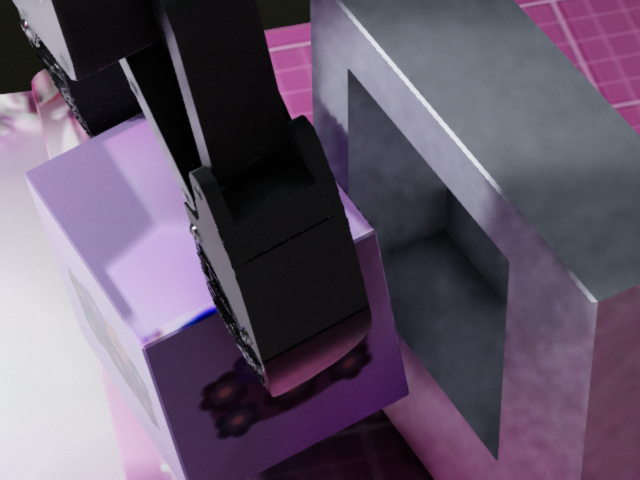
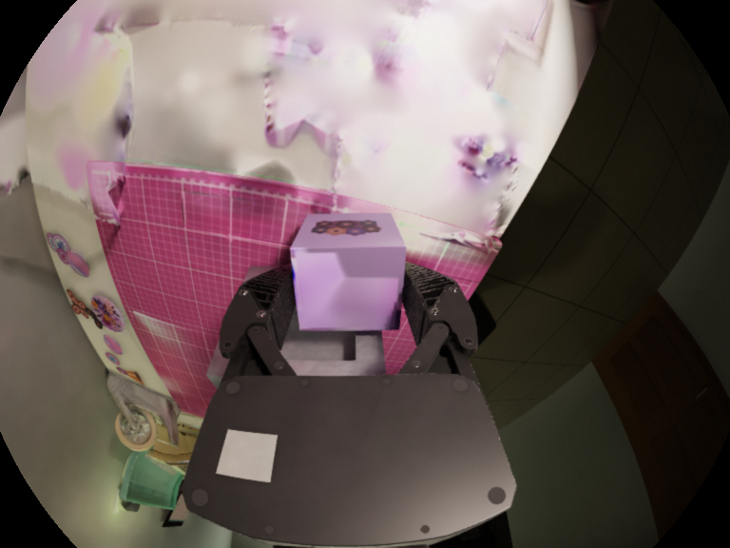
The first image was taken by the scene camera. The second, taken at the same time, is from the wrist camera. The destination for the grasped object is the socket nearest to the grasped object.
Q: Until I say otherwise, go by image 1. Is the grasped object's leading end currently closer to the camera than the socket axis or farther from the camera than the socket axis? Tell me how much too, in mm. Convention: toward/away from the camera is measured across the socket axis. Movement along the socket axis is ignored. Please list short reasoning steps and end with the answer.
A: Image 1: leading end at (329, 226), socket at (423, 265)
Image 2: leading end at (349, 303), socket at (307, 322)
Let g be the gap along the axis, d the offset away from image 1's camera, and s the offset downward in image 1
s ≈ -17.1 mm
In image 1 it looks 17.6 mm out along the axis: 0.93 g + 0.36 d + 0.01 s = 17.6
In image 2 it looks 33.9 mm across the axis (right is positive): 0.81 d - 0.58 s = 33.9
Solving: g = 7.6 mm, d = 29.6 mm
Answer: Farther, 29.6 mm

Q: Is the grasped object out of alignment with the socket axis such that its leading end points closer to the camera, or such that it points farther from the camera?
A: Closer

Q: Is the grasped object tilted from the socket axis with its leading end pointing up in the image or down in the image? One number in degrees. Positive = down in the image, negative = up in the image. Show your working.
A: Leading end at (329, 226)
50 mm back along its center line: (150, 321)
If it were straight, that would be at (145, 300)
The difference has a component of 20.8 px down in the image
At about 4.17 px/mm, that's 20.8 / 4.17 = 5.0 mm
Its rear end leans asin(5.0 / 50) = 6° that way, so its leading end points up in the image
Answer: -6

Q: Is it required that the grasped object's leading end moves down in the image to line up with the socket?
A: Yes
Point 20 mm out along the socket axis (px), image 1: (348, 296)
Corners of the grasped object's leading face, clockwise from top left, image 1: (243, 58), (380, 228), (413, 393), (284, 225)
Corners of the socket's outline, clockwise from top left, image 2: (271, 291), (354, 291), (355, 360), (251, 358)
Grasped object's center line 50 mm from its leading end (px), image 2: (347, 242)
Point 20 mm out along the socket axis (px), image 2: (303, 303)
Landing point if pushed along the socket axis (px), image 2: (349, 310)
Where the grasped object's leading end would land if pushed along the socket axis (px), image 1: (356, 215)

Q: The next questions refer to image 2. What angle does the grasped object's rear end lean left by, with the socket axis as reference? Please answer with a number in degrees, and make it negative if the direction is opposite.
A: -1

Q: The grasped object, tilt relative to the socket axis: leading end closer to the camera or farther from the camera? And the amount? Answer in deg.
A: Closer, 9°

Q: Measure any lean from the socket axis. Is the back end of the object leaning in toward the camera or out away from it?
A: away
